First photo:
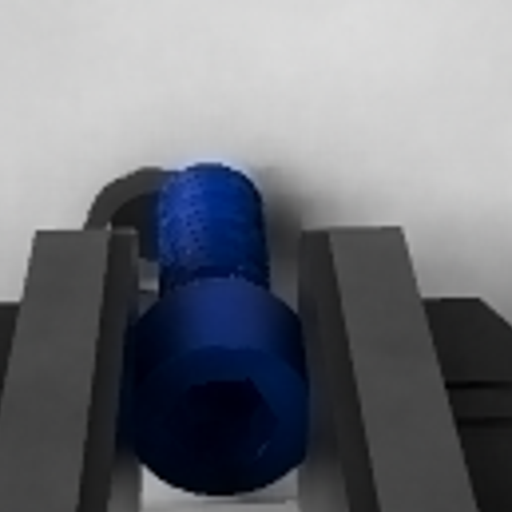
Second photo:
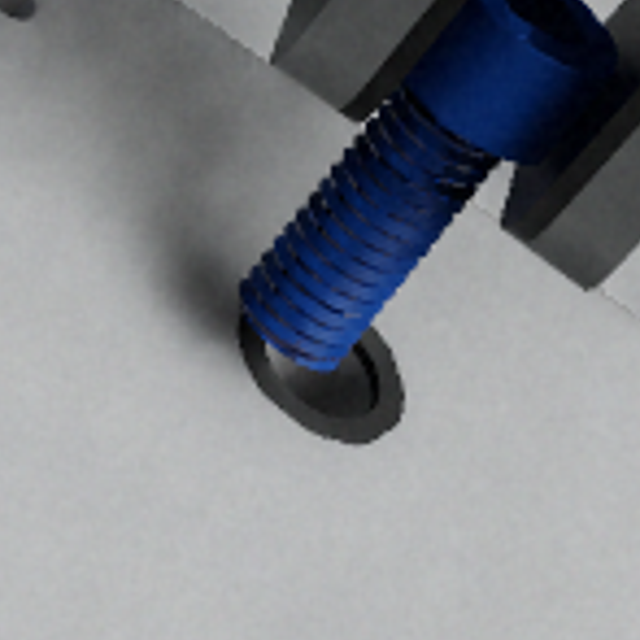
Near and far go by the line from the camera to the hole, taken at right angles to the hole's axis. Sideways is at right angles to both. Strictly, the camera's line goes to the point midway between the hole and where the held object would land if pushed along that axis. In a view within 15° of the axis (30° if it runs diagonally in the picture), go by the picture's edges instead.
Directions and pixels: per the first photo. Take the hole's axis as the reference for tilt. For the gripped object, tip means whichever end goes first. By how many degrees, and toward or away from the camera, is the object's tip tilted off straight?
16 degrees, toward the camera.
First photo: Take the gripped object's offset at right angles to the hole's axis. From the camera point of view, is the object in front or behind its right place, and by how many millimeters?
In front, 5 mm
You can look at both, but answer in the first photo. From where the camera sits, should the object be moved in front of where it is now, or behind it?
behind
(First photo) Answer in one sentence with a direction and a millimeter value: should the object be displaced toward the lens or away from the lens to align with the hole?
It should be displaced 5 mm away from the lens.
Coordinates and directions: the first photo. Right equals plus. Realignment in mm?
-4 mm
